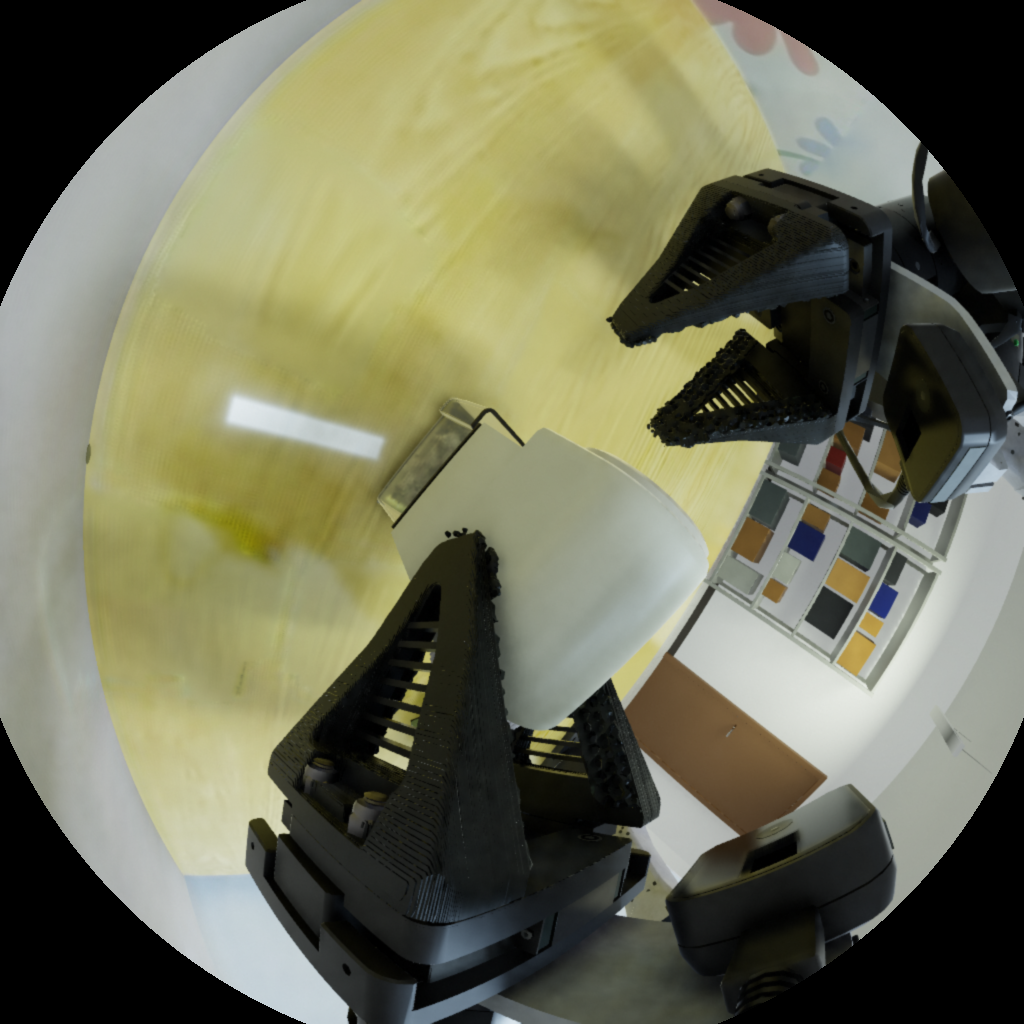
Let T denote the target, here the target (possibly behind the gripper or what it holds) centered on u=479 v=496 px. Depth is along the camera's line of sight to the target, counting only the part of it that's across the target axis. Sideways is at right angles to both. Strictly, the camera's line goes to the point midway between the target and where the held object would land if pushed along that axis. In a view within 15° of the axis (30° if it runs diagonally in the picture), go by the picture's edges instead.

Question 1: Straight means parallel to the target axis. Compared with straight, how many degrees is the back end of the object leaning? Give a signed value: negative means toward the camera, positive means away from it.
-6°
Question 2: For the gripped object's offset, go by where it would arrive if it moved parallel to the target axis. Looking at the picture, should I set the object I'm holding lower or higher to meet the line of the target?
higher
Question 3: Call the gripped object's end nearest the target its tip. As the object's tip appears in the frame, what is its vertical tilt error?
Tip tilted up
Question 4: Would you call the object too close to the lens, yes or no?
Yes
